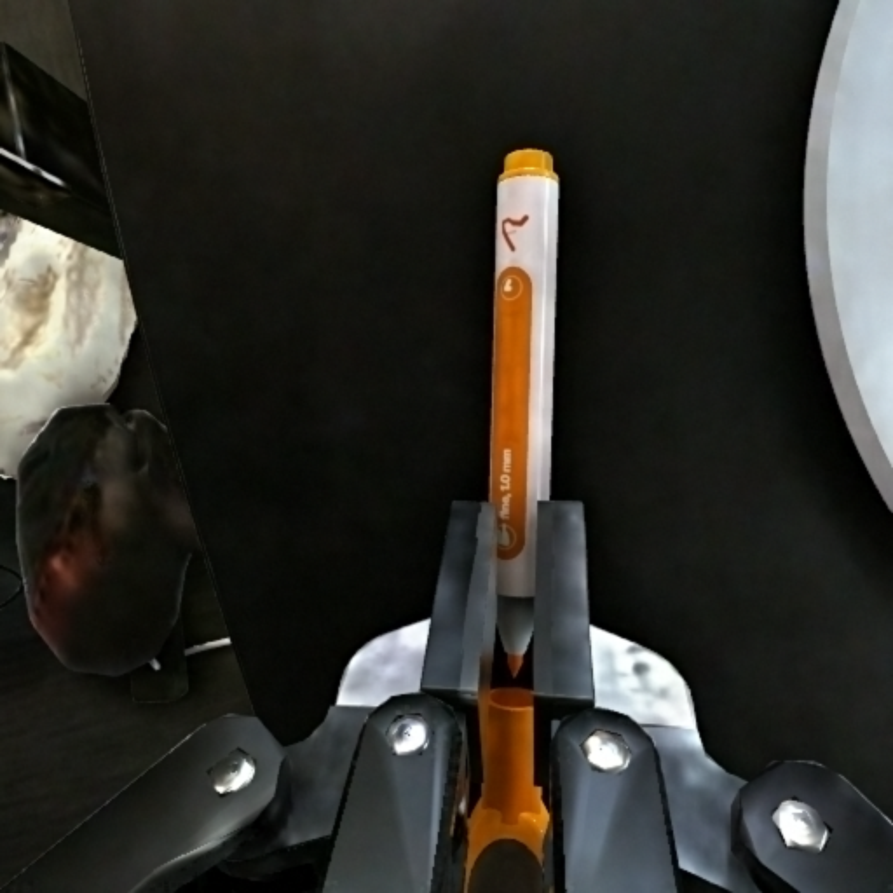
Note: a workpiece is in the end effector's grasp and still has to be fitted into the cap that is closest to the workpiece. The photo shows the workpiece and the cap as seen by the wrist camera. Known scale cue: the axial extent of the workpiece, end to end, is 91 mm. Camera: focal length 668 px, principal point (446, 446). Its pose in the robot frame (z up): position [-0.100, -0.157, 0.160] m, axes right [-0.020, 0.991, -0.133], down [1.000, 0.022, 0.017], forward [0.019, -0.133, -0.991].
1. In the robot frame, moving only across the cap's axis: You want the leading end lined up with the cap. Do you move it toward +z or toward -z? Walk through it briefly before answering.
Move to the right ≈ 0.0 mm, along [0.00, 1.00, -0.03]
Move further from the camera ≈ -2.3 mm, along [0.00, -0.03, -1.00]
z: 0.0 × -0.03 + -2.3 × -1.0 = 2.3 mm
Answer: +z
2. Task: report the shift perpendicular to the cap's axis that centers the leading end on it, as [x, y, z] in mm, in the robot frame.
[0.0, 0.0, 2.3]
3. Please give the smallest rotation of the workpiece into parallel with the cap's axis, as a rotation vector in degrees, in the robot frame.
[0, -1, 0]
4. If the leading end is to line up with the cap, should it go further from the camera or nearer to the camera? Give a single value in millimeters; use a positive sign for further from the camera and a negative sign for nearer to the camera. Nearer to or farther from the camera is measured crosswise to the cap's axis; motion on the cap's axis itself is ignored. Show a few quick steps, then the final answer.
Leading end at (514, 679), cap at (513, 697)
Gap along the axis ≈ 2.4 mm
Pushed straight in, it lands at (514, 692)
Its miss has a component of 5.0 px further from the camera
Scale that way ≈ 2.22 px/mm
Offset = 5.0 / 2.22 = 2.3 mm
Answer: -2.3
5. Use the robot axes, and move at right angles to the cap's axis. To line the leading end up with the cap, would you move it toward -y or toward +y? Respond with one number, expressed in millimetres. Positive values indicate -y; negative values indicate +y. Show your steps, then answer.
Move to the right ≈ 0.0 mm, along [0.00, 1.00, -0.03]
Move further from the camera ≈ -2.3 mm, along [0.00, -0.03, -1.00]
y: 0.0 × 1.0 + -2.3 × -0.03 = 0.1 mm
Answer: -0.1
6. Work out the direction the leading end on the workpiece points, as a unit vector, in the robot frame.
[1.00, 0.00, -0.02]
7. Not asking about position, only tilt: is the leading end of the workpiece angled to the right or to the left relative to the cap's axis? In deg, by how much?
0°
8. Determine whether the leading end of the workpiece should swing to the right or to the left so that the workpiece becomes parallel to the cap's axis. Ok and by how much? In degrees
0°
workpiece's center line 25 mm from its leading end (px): (517, 538)
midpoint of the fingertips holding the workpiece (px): (517, 545)
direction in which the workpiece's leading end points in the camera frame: [-0.02, 1.00, 0.04]
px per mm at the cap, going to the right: 5.8
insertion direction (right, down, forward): [-0.02, 1.00, 0.02]
